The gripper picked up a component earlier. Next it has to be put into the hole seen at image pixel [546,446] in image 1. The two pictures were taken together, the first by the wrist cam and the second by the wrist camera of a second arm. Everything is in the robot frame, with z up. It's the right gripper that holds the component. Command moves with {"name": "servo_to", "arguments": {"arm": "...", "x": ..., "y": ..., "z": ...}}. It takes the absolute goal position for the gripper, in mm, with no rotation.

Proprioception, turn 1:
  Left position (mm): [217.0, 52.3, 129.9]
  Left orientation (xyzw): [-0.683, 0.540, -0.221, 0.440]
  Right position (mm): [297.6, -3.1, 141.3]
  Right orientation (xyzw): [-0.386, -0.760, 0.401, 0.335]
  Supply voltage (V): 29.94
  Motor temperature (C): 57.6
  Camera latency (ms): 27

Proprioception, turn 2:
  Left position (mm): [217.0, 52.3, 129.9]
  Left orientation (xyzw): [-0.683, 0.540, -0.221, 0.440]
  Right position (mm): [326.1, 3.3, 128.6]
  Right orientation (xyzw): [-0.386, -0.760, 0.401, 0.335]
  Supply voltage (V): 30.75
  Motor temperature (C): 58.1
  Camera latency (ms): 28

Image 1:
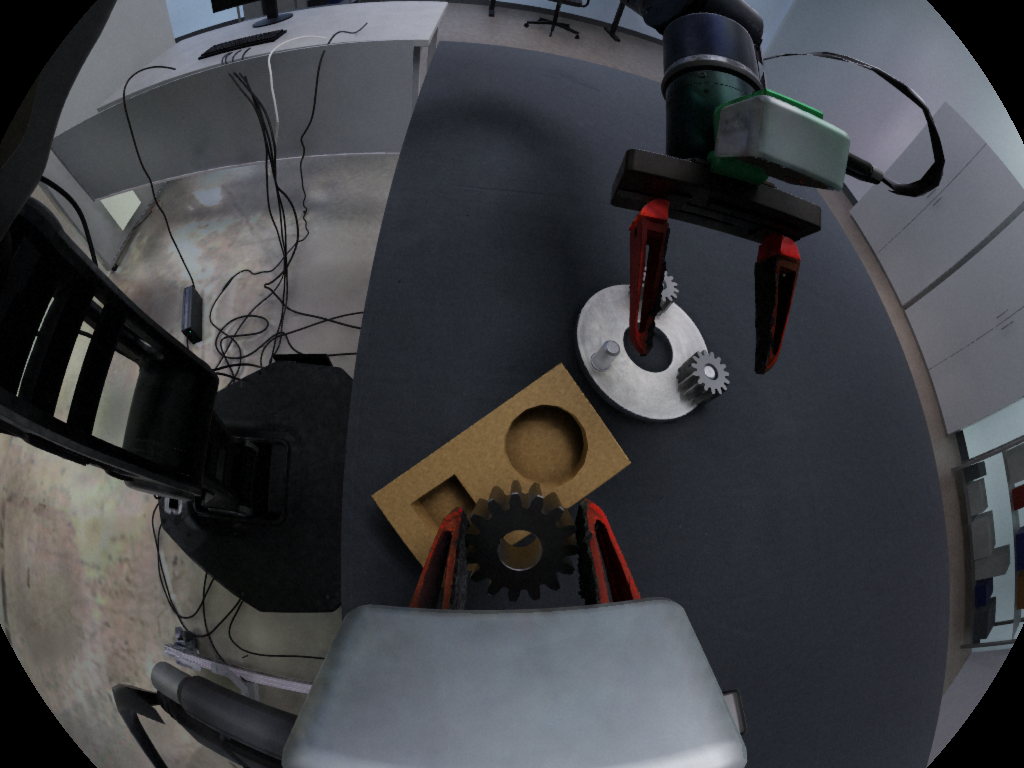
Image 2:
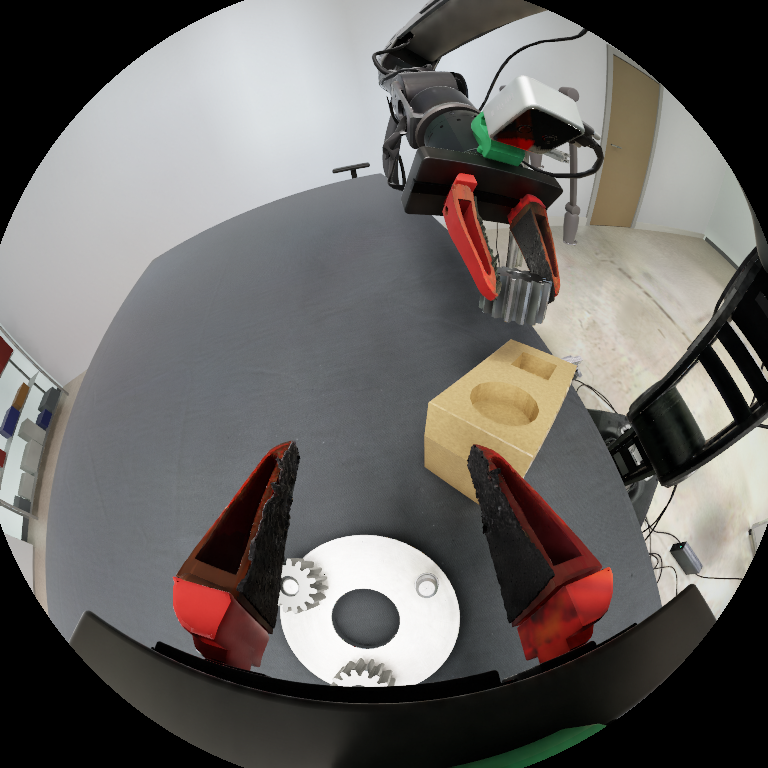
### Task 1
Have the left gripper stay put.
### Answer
{"name": "servo_to", "arguments": {"arm": "left", "x": 217.0, "y": 52.3, "z": 129.9}}
